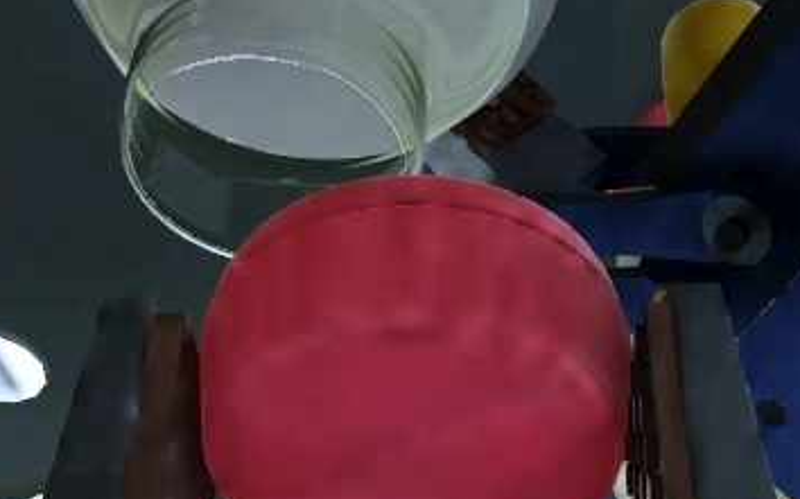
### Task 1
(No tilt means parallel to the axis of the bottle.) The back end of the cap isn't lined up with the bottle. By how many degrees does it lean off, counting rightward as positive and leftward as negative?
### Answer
+3.3°
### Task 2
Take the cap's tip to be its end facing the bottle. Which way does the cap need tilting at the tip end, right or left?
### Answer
Right
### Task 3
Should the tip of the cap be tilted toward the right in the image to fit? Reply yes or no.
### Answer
yes
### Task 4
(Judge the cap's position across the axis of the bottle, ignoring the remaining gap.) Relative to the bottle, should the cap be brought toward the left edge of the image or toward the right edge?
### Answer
It should be brought toward the left edge.
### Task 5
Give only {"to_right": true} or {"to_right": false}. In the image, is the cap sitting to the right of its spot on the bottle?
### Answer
{"to_right": true}
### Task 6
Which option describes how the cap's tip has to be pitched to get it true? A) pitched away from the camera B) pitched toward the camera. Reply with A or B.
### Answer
B
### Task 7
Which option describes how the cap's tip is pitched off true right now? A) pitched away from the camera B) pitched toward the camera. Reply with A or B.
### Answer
A
